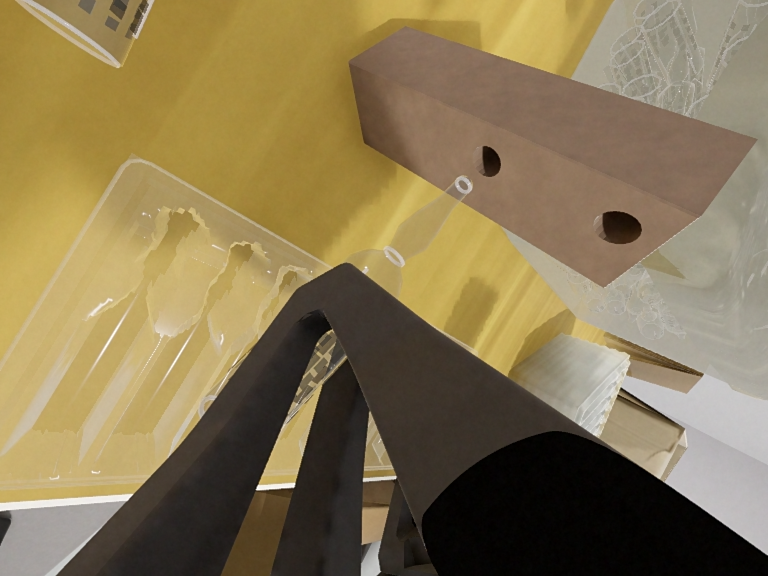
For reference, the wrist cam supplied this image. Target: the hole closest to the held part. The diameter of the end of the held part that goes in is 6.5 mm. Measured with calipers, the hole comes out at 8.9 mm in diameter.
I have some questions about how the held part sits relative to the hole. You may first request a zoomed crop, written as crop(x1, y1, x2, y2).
crop(370, 100, 530, 260)
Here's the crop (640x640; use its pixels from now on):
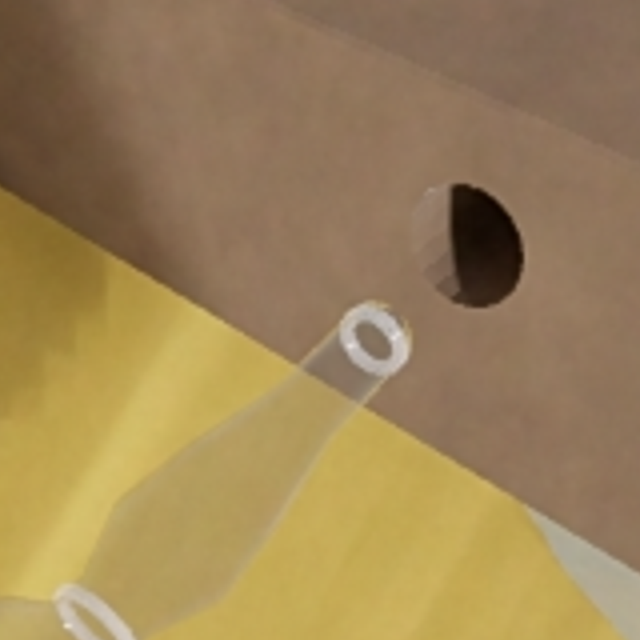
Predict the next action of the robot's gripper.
Tilt the held part's rear end 4° toward the top of the picture, pivoting on its leading end. Shift the held part 0.0039 m toward the viewer. Then slide it straight in.
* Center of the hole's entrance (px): [465, 247]
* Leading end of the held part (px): [399, 314]
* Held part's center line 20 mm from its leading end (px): [216, 502]
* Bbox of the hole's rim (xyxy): [410, 182, 523, 308]
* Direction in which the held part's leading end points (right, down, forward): [0.67, -0.71, 0.22]
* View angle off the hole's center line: 46°
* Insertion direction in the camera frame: [0.72, -0.66, 0.24]
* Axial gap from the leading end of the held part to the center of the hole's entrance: 0.0041 m
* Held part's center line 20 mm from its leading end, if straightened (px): [203, 485]
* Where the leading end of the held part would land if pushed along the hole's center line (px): [436, 282]
